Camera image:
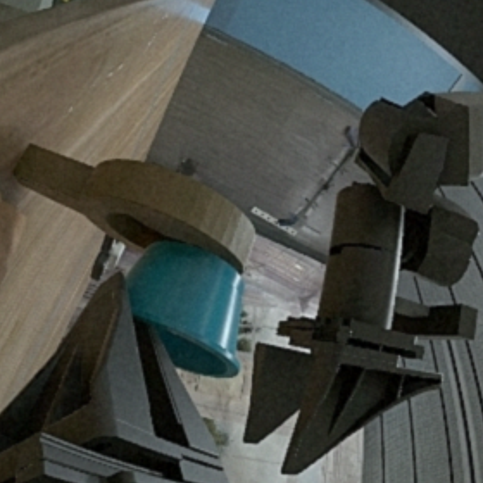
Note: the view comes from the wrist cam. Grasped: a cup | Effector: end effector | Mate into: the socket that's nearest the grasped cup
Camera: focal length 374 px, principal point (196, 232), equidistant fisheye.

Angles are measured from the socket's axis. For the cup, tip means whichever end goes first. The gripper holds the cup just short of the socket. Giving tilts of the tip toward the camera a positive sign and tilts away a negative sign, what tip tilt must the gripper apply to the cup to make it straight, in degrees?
+13°
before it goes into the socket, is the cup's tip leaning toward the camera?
no
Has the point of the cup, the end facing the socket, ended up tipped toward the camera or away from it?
Away from it
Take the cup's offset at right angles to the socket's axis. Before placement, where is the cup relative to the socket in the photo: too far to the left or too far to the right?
It's too far to the right.
